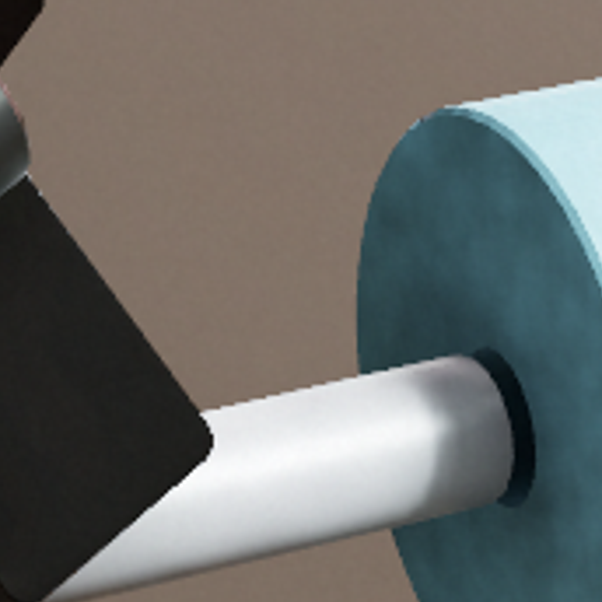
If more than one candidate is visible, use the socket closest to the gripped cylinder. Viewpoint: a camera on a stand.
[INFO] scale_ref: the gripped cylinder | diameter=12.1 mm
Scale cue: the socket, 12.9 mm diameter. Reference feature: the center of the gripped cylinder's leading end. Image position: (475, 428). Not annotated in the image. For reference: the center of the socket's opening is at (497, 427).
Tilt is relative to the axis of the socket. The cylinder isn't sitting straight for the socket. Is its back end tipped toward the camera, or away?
Toward

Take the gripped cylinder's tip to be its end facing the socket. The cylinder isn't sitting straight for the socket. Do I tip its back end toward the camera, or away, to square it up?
Away

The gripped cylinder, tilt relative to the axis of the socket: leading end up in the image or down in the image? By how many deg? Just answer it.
1° up

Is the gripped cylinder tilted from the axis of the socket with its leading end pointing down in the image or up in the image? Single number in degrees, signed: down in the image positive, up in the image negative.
-1
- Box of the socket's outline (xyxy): [460, 347, 535, 508]
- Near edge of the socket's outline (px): (532, 420)
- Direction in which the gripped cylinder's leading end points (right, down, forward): [0.82, -0.18, 0.54]
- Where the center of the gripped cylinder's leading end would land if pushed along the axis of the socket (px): (499, 423)
